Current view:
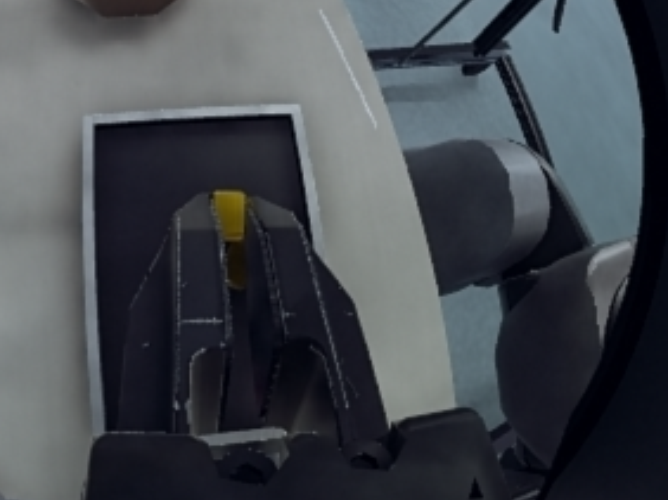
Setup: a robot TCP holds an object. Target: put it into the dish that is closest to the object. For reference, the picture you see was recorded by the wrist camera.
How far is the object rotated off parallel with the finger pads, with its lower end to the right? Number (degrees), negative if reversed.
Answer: 0

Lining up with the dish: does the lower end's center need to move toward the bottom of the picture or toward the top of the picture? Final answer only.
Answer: Down

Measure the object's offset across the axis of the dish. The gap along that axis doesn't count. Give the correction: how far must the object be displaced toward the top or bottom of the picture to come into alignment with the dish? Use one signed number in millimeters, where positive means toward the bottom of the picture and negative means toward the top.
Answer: +11 mm

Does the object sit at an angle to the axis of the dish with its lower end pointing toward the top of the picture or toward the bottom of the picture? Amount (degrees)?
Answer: Up, 6 degrees

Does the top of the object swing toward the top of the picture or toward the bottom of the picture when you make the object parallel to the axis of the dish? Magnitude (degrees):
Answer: Up, 6 degrees

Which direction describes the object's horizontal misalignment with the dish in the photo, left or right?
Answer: Right

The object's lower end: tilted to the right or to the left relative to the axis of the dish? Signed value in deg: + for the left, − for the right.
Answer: -3
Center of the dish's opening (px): (207, 267)
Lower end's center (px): (226, 219)
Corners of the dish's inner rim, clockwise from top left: (92, 123), (292, 112), (331, 419), (103, 441)
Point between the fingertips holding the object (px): (227, 204)
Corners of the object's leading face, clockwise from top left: (210, 197), (242, 197), (243, 240), (211, 241)
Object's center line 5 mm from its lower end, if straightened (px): (229, 213)
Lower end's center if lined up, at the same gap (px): (209, 264)
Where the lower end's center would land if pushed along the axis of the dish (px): (224, 224)
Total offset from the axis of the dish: 12 mm
